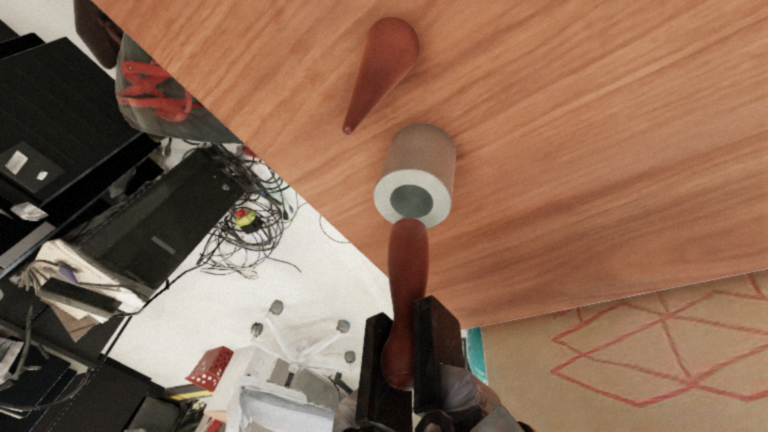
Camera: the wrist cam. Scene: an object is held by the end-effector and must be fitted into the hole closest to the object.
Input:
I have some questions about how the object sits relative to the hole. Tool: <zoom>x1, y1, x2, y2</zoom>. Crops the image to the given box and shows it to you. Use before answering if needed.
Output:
<zoom>280, 90, 520, 330</zoom>
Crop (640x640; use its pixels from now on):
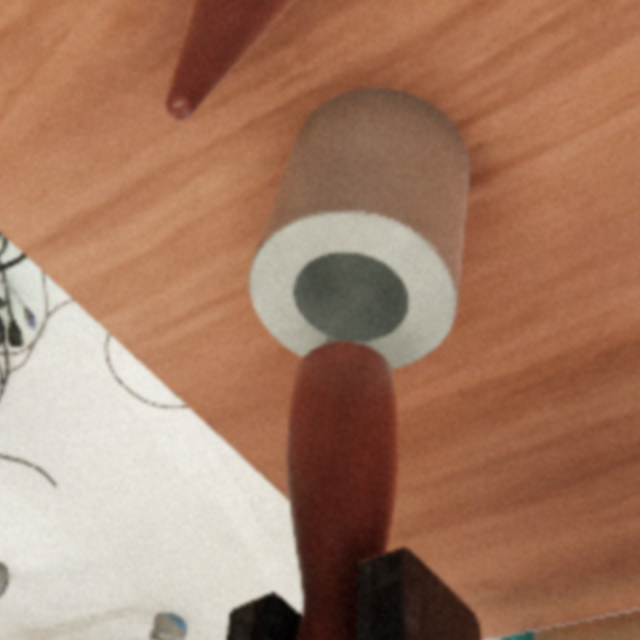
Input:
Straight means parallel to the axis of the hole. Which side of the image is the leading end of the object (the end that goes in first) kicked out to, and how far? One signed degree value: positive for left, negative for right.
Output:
8°
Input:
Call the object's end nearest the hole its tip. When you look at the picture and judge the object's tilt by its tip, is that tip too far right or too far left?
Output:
The tip is too far left.
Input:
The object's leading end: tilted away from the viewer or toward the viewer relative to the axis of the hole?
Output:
Away
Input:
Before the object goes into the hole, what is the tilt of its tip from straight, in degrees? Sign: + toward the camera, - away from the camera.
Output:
-3°
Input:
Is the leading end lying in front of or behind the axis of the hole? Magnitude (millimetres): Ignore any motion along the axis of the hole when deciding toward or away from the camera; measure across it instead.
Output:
Behind, 12 mm
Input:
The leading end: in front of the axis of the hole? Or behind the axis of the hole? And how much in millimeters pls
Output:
Behind, 12 mm
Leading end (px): (343, 377)
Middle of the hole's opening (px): (350, 298)
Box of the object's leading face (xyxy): [293, 339, 393, 412]
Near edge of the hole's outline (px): (360, 253)
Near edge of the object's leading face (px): (351, 339)
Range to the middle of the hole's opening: 16.4 cm
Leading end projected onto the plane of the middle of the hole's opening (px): (350, 347)
